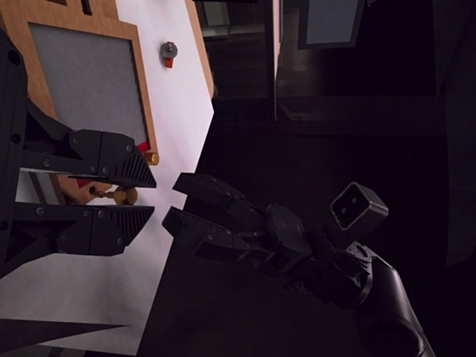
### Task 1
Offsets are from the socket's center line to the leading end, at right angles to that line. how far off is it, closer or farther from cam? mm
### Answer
closer, 6 mm

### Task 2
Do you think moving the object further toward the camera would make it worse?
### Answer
Yes

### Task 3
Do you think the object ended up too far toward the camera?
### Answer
Yes

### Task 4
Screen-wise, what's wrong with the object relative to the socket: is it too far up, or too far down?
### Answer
It's too far down on the screen.
